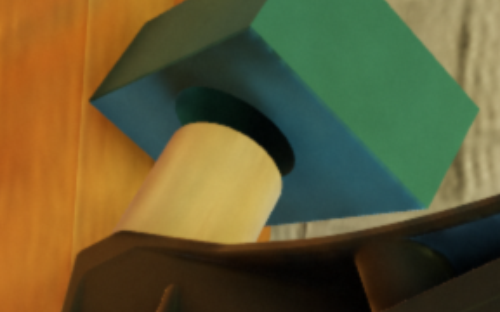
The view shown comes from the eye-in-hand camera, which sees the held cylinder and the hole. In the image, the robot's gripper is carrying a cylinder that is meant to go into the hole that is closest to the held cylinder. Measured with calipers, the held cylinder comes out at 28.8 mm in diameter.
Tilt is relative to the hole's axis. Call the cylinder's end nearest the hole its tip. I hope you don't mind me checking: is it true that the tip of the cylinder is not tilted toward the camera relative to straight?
Yes
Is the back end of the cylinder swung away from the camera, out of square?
No
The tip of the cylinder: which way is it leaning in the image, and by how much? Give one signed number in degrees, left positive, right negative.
2°
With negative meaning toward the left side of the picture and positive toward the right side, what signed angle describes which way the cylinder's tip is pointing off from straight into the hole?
-2°
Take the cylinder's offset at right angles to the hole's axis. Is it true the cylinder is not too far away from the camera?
Yes
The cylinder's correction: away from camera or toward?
Away from the camera.
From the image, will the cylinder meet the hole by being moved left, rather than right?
Yes
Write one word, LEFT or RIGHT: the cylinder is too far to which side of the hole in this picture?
RIGHT
